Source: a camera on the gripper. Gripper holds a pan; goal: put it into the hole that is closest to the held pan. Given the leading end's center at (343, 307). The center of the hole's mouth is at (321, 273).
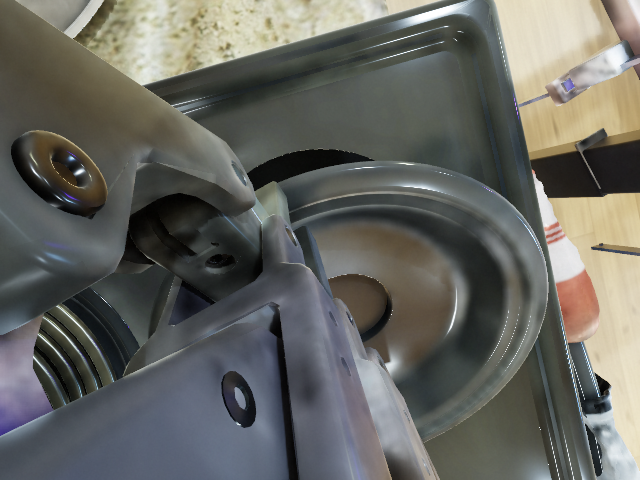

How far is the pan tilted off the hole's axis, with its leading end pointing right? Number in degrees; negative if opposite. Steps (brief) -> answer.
Leading end at (343, 307)
10 mm back along its center line: (348, 320)
If it were straight, that would be at (345, 312)
The difference has a component of 2.9 px right
At about 1.96 px/mm, that's 2.9 / 1.96 = 1.5 mm
Its rear end leans asin(1.5 / 10) = 9° that way, so its leading end points left
So: -9
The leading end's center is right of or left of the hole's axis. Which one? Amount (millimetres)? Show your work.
Leading end at (343, 307), hole at (321, 273)
Gap along the axis ≈ 51.8 mm
Pushed straight in, it lands at (337, 285)
Its miss has a component of 16.8 px right
Scale that way ≈ 1.49 px/mm
Offset = 16.8 / 1.49 = 11.3 mm
So: Right, 11.3 mm
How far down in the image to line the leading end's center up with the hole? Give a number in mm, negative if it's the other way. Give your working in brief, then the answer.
Leading end at (343, 307), hole at (321, 273)
Gap along the axis ≈ 51.8 mm
Pushed straight in, it lands at (337, 285)
Its miss has a component of 11.9 px down in the image
Scale that way ≈ 1.46 px/mm
Offset = 11.9 / 1.46 = 8.2 mm
So: -8.2
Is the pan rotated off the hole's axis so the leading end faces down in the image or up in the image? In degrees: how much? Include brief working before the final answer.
Leading end at (343, 307)
10 mm back along its center line: (348, 320)
If it were straight, that would be at (345, 312)
The difference has a component of 8.3 px down in the image
At about 1.91 px/mm, that's 8.3 / 1.91 = 4.3 mm
Its rear end leans asin(4.3 / 10) = 25° that way, so its leading end points up in the image
So: Up, 25°
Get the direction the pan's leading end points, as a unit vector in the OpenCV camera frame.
[-0.16, -0.52, 0.84]
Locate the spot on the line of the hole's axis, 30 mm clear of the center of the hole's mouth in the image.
(321, 283)
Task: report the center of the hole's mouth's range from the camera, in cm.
24.9 cm
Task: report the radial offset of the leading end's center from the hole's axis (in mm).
13.9 mm
